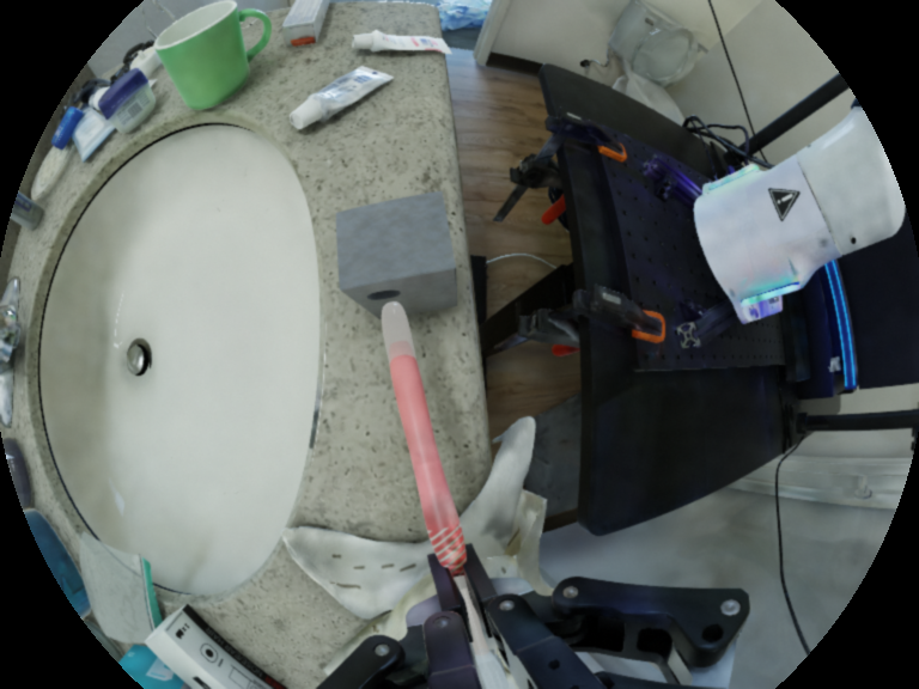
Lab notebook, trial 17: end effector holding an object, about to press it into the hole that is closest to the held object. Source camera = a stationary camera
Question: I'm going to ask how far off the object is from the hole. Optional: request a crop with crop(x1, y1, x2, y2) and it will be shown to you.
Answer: crop(330, 260, 460, 390)
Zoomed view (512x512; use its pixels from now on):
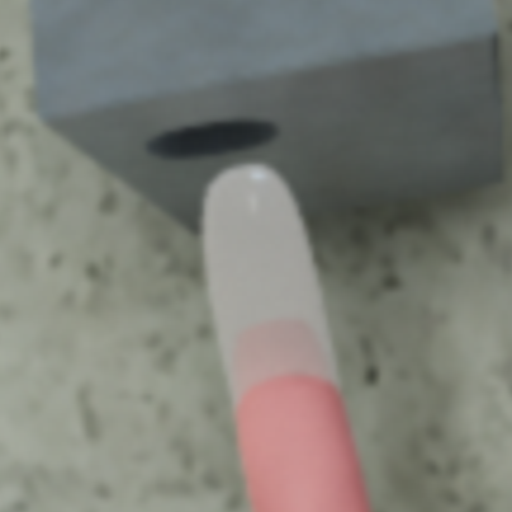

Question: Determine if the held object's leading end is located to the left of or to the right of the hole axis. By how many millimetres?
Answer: 2.9 mm right

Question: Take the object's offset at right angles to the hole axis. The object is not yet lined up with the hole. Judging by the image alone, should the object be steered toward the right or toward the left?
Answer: Toward the left

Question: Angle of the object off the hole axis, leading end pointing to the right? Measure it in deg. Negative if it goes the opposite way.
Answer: -3

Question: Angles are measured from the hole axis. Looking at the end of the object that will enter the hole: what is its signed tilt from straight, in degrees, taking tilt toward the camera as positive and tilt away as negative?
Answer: -15°

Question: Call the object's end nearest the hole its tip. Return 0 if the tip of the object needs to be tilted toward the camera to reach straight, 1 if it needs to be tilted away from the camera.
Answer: 0

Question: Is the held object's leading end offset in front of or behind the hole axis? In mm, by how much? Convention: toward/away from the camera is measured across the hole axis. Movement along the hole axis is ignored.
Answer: 1.2 mm behind

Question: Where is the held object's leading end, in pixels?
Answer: [241, 174]

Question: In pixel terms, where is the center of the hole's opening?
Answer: [212, 139]

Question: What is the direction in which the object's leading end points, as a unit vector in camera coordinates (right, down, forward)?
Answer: [-0.25, -0.90, 0.34]

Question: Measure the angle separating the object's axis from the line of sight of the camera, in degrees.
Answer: 60

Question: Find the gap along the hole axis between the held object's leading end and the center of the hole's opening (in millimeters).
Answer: 4.2

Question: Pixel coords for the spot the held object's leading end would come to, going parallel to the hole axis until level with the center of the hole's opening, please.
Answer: [237, 139]

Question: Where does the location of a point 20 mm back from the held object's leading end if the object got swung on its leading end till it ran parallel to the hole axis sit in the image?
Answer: [265, 346]
